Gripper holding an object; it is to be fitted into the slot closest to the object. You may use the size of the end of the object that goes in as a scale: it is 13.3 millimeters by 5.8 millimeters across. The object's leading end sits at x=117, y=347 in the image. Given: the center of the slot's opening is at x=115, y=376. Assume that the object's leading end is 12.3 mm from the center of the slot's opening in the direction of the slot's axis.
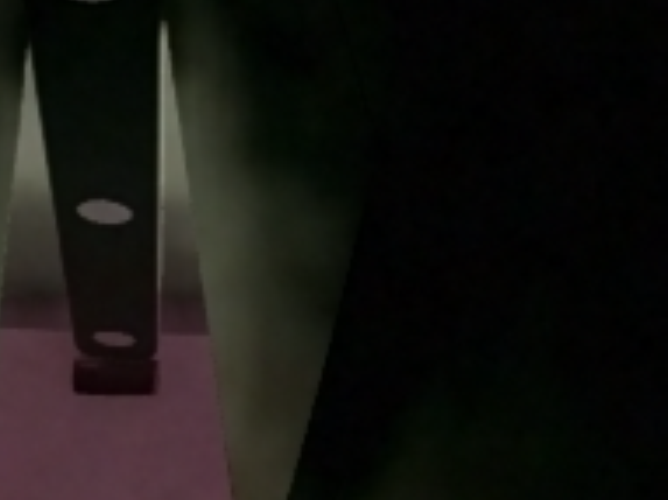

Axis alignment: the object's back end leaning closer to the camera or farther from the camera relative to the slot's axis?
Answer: closer

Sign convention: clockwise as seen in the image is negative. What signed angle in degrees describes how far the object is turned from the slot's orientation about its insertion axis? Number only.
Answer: -6

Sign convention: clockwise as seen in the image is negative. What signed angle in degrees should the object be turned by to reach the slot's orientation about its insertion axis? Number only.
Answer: 6

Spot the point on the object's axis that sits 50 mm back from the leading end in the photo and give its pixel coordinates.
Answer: x=110, y=220

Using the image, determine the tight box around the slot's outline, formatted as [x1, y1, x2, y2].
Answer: [71, 355, 159, 396]

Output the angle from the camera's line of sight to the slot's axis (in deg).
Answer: 23°

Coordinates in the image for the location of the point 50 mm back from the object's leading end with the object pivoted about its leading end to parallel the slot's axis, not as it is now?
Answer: x=138, y=189

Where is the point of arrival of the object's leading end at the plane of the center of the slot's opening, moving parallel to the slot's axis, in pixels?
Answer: x=114, y=375
